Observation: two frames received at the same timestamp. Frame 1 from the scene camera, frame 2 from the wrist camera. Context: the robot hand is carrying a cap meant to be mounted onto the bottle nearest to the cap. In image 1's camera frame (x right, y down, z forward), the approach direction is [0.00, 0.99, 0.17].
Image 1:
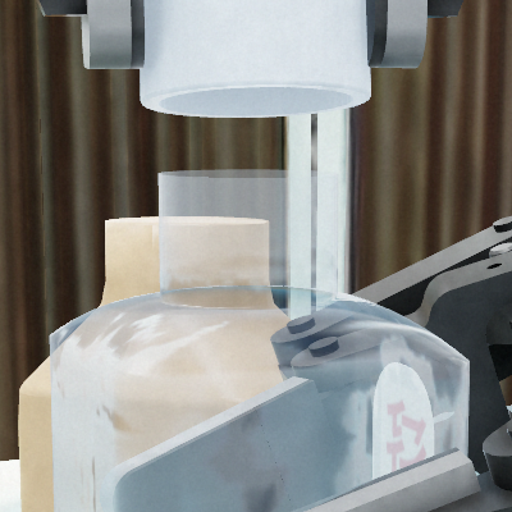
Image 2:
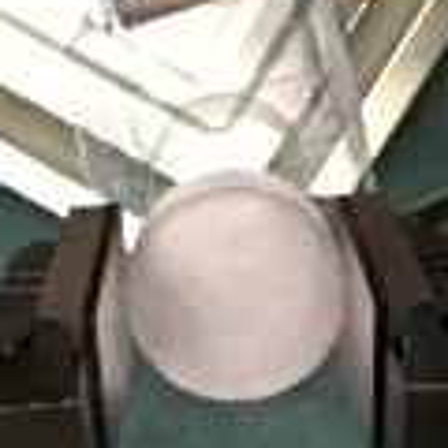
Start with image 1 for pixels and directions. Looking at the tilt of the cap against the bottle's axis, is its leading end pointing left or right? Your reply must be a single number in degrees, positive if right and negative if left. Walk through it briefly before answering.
Leading end at [256, 102]
10 mm back along its center line: [253, 23]
If it were straight, that would be at [255, 22]
The difference has a component of 2.1 px left
At about 7.89 px/mm, that's 2.1 / 7.89 = 0.3 mm
Its back end leans asin(0.3 / 10) = 2° that way, so its leading end points right
=> +2
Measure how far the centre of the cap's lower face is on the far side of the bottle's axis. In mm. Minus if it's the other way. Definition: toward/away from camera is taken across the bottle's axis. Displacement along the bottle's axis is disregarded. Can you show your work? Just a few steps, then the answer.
Image 1: leading end at [256, 102], bottle at [248, 295]
Image 2: leading end at [233, 269], bottle at [226, 161]
Let g be the gap along the axis, d the offset away from image 1's camera, and s the offset to the right in image 1
s ≈ 1.2 mm
In image 1 it looks 24.6 mm out along the axis: 0.99 g + 0.12 d = 24.6
In image 2 it looks 15.2 mm out along the axis: 0.29 g - 0.94 d + 0.19 s = 15.2
Solving: g = 25.8 mm, d = -8.0 mm
=> -8.0
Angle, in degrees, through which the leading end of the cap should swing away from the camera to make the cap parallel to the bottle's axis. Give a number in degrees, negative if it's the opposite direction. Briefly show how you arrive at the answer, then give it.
If it were straight, the cap would be seen about 90° from end-on
It's seen about 98° from end-on
Its back end leans 98 - 90 = 8° away from the camera, so its leading end points towards the camera
=> +8
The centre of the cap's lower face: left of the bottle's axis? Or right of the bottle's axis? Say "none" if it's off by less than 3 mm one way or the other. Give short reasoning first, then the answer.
Leading end at [256, 102], bottle at [248, 295]
Gap along the axis ≈ 25.7 mm
Pushed straight on, it lands at [256, 302]
Its miss has a component of 8.9 px right
Scale that way ≈ 7.53 px/mm
Offset = 8.9 / 7.53 = 1.2 mm
=> none
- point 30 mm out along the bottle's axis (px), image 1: [246, 70]
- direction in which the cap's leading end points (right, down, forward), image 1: [0.03, 1.00, 0.03]
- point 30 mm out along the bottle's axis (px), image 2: [232, 225]
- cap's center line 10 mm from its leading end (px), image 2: [235, 287]
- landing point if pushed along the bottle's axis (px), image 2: [228, 210]
